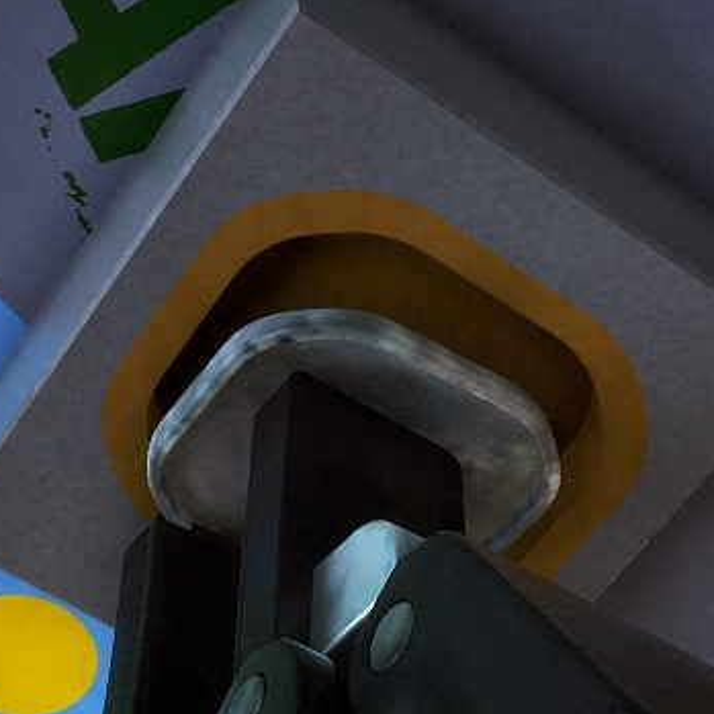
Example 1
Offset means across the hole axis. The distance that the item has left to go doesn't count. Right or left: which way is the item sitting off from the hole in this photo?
left
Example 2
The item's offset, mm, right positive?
-2.5 mm
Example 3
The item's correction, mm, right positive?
2.5 mm
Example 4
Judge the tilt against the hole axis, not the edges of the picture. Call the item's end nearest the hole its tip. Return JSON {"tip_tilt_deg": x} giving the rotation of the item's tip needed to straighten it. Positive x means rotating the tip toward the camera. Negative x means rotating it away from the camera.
{"tip_tilt_deg": -13}
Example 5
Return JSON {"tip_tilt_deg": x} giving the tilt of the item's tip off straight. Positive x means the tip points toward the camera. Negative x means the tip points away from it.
{"tip_tilt_deg": 13}
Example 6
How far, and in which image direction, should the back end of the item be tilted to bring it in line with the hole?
2° to the left
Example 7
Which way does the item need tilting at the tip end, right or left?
Right
